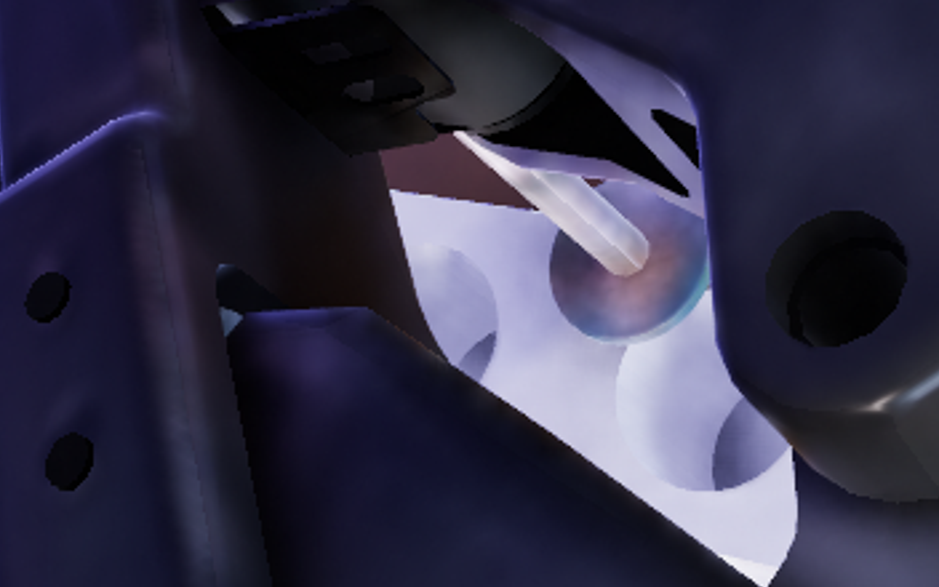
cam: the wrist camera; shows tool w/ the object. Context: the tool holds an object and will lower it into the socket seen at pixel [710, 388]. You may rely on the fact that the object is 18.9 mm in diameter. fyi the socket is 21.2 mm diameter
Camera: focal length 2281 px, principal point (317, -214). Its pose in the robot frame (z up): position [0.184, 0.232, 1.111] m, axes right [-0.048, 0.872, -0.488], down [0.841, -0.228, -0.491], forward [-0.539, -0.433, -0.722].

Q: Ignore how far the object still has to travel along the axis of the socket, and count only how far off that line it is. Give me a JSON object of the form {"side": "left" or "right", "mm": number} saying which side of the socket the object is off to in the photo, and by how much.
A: {"side": "left", "mm": 4}
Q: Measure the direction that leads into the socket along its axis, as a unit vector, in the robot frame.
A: [0.00, 0.00, -1.00]
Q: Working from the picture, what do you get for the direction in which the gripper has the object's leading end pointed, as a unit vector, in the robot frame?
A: [0.07, 0.06, -1.00]
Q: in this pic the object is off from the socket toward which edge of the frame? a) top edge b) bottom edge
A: a
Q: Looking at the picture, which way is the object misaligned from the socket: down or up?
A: Up
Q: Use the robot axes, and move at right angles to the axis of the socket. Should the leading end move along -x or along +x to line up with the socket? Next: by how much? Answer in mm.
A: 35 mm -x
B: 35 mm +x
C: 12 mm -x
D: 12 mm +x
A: D
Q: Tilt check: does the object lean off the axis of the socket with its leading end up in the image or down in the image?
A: down
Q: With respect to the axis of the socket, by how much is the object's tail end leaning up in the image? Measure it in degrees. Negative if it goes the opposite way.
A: +4
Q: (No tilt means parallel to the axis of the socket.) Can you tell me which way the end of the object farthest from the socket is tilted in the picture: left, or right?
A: Left
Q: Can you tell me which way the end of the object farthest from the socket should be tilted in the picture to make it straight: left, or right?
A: Right
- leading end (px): (635, 260)
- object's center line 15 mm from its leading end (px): (569, 202)
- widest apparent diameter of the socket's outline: 206 px
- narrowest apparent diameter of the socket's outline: 189 px
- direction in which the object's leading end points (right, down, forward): [0.54, 0.53, 0.66]
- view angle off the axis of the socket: 27°
